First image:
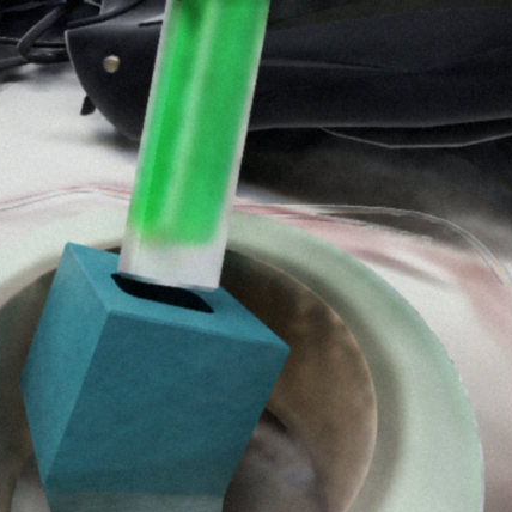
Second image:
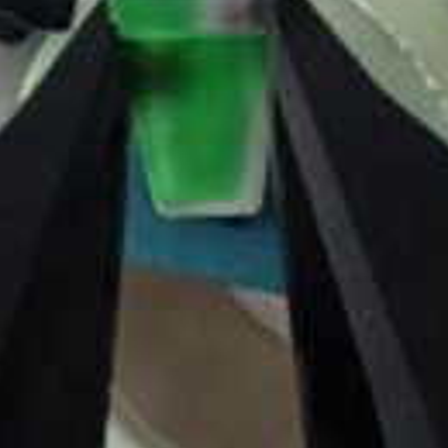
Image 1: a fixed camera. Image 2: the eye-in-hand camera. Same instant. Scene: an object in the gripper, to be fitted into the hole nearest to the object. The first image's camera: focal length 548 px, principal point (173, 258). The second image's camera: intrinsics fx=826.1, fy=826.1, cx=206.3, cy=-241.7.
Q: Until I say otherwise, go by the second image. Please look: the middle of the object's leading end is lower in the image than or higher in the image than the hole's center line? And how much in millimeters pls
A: 0 mm

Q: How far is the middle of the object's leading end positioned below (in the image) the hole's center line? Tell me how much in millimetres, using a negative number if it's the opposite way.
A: 0

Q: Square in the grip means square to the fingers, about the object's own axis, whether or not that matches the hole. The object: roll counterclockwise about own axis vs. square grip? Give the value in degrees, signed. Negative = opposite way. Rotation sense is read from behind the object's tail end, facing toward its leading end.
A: -1

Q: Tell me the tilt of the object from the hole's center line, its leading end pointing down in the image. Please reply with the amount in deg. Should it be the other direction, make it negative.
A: 16

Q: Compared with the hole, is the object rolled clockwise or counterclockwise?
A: counterclockwise

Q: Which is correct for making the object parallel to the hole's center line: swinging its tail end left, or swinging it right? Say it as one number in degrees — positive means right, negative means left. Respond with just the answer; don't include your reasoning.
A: 1

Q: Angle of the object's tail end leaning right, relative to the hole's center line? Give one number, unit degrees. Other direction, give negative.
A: -1
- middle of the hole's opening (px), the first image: (163, 293)
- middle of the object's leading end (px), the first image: (167, 284)
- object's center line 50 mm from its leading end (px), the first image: (213, 36)
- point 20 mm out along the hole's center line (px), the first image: (200, 198)
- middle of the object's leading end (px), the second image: (208, 183)
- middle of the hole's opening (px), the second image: (205, 185)
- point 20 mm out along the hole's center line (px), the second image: (204, 186)
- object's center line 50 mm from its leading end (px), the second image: (199, 72)
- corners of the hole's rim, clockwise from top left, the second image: (157, 140), (265, 162), (255, 233), (144, 209)
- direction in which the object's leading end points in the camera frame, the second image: [0.03, 0.69, 0.72]
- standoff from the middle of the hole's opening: 2 mm
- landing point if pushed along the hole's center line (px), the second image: (208, 183)
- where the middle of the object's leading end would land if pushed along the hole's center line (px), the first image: (164, 292)
